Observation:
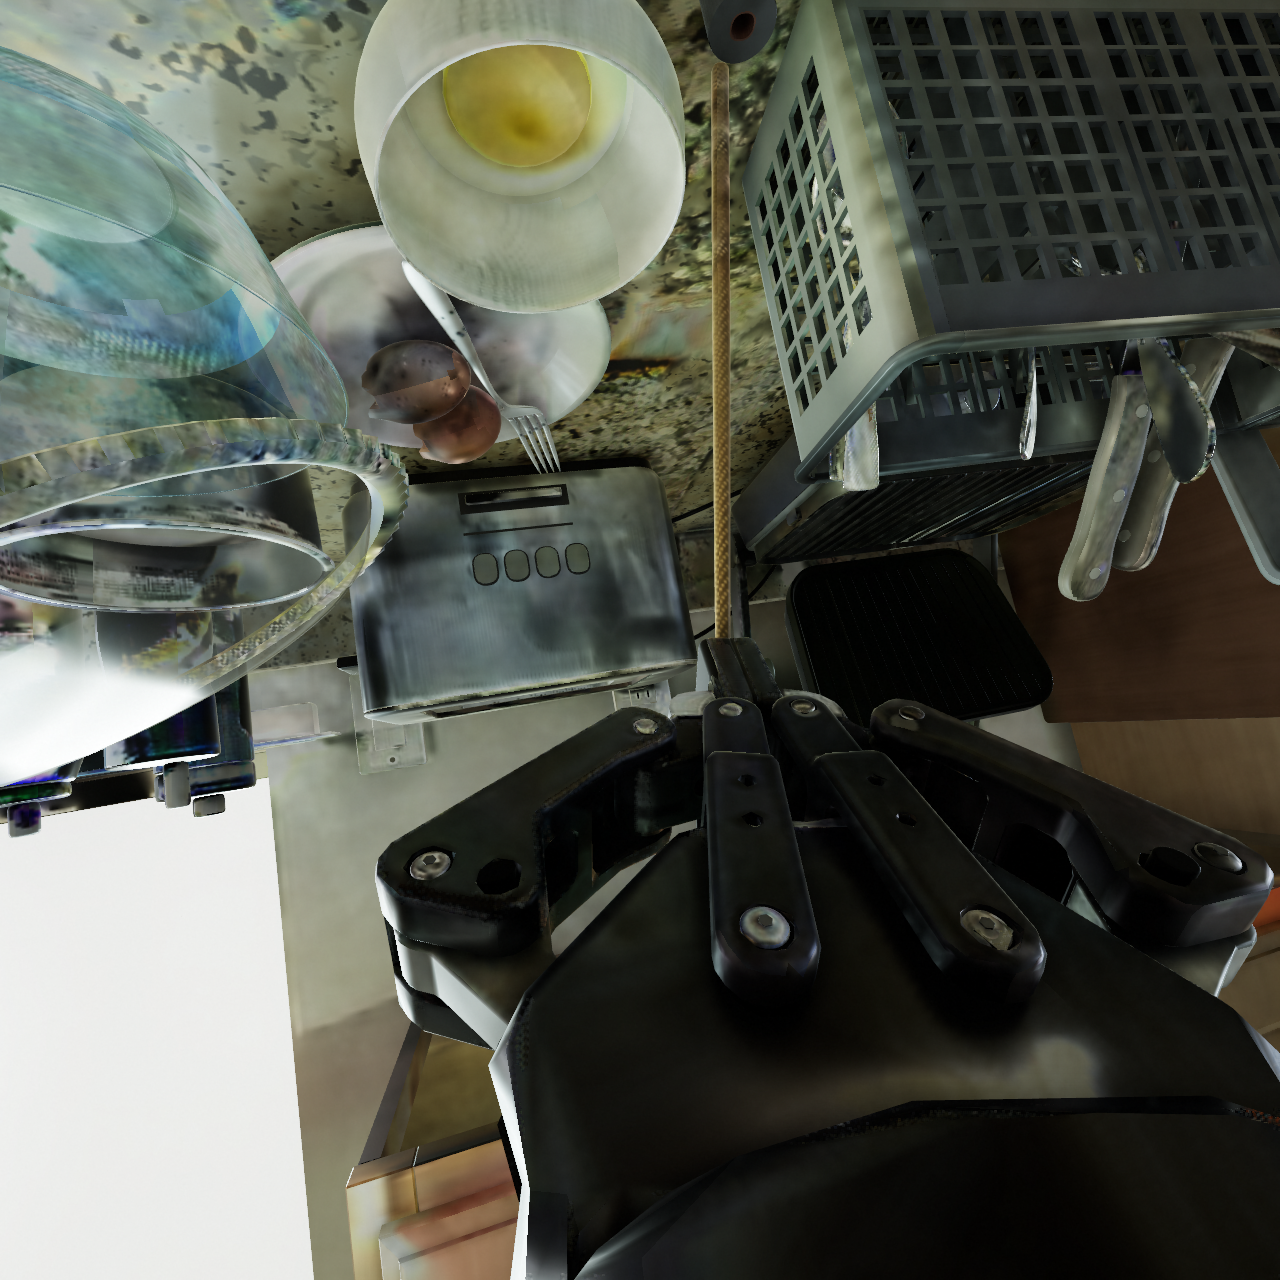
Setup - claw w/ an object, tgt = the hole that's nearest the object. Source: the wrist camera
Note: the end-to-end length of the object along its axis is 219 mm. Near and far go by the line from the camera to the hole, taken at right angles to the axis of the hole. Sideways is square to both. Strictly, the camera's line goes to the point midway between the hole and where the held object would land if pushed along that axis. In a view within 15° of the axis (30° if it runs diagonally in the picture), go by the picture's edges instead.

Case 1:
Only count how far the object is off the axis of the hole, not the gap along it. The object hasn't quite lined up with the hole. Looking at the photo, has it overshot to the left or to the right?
It has overshot to the left.
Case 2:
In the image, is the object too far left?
Yes
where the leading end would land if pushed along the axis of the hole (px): (713, 41)
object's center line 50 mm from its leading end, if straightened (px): (753, 212)
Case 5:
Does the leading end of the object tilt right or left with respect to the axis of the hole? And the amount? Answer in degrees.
right, 11°
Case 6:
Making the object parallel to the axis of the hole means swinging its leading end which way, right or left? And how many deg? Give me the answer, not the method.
left, 11°
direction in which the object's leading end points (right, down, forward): [0.00, -1.00, 0.07]
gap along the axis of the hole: 10.0 mm
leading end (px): (720, 68)
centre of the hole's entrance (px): (742, 26)
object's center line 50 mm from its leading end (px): (720, 225)
